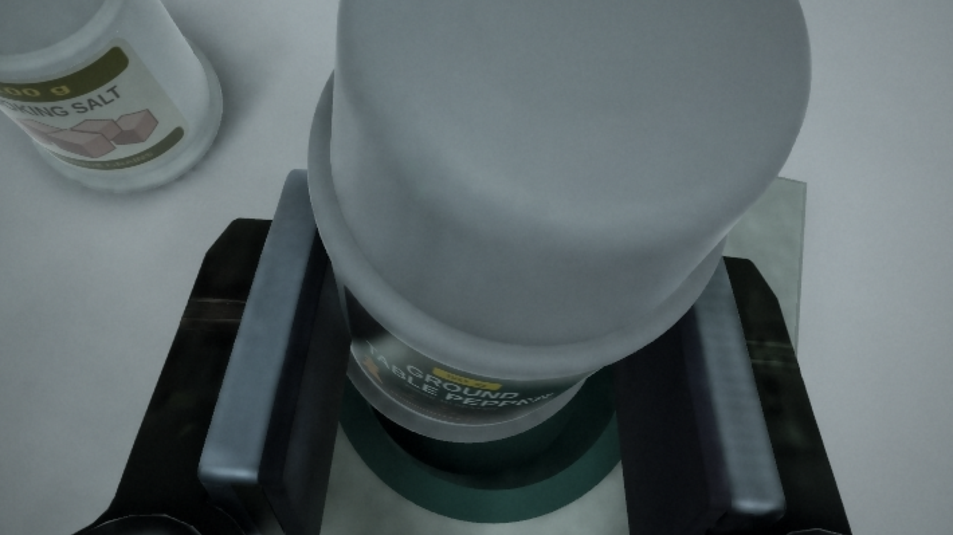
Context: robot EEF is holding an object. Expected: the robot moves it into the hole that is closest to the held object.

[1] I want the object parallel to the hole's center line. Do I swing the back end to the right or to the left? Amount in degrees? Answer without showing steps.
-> right, 1 degree
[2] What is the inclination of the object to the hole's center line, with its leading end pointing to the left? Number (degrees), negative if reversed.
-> -1
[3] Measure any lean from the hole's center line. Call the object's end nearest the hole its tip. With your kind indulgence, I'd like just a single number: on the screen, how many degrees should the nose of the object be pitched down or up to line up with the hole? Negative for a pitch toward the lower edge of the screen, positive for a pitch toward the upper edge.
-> +5°
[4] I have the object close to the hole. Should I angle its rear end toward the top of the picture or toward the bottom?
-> Bottom
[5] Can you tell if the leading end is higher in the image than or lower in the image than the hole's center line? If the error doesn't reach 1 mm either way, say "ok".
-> higher
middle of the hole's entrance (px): (495, 345)
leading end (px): (467, 300)
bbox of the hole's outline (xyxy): [356, 213, 626, 489]
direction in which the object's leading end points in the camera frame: [-0.11, 0.30, 0.95]
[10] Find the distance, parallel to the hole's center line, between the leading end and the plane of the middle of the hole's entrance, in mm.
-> Can't tell exactly when looking along the axis: roughly 0 to 11 mm. A side view would help.
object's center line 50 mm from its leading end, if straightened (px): (538, 202)
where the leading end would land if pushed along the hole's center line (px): (460, 309)
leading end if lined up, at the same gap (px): (504, 339)
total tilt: 5 degrees
